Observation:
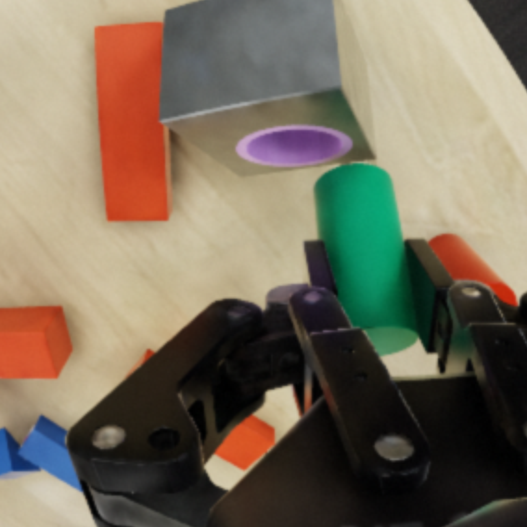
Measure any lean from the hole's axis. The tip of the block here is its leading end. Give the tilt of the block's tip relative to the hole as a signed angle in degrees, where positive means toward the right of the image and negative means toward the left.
-2.1°

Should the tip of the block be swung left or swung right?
It should be swung right.

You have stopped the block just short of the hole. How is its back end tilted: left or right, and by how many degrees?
Right, 2.1°

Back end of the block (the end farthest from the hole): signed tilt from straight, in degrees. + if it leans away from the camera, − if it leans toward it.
-20.3°

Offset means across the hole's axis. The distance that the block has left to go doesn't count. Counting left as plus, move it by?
19.5 mm

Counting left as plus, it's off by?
-19.5 mm

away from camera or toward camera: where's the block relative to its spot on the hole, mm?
away from camera, 19.8 mm
